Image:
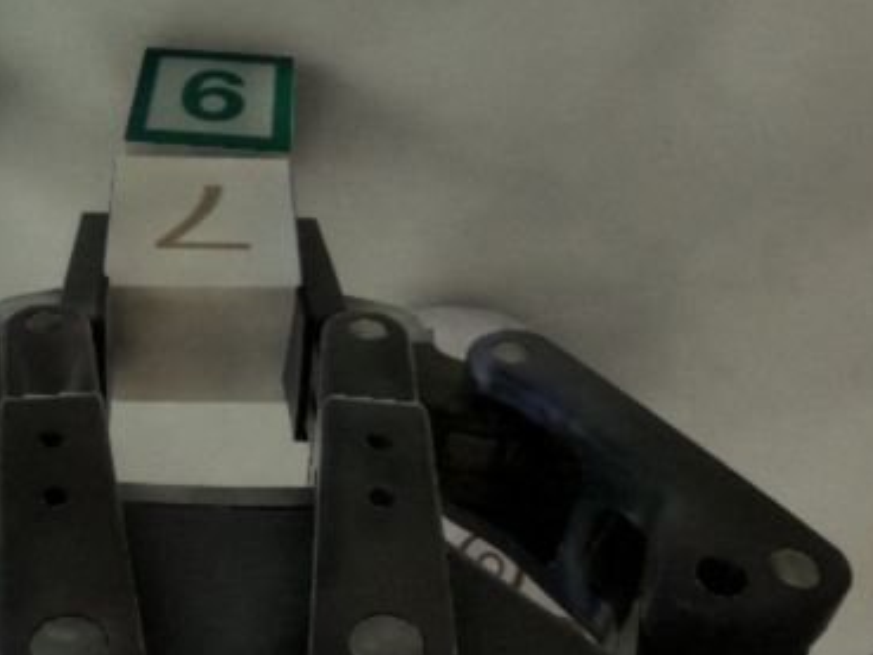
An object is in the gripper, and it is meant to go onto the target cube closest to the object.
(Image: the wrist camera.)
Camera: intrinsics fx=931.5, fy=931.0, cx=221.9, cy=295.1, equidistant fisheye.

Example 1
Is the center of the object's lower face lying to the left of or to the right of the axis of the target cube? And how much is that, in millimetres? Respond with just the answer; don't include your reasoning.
0.4 mm left
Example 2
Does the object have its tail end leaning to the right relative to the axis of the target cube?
yes
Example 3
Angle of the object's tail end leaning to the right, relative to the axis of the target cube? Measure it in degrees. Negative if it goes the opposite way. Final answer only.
5
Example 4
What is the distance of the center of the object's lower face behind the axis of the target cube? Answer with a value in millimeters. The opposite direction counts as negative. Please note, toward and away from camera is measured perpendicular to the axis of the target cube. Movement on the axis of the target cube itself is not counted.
-2.4
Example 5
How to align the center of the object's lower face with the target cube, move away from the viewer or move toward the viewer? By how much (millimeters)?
2.4 mm away
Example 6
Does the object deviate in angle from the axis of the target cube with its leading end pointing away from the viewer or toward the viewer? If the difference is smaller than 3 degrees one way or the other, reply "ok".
ok
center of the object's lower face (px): (200, 219)
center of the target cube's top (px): (204, 207)
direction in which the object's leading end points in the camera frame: [-0.02, -0.74, 0.67]
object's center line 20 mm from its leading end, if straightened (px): (189, 304)
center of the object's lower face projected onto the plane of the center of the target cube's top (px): (203, 198)
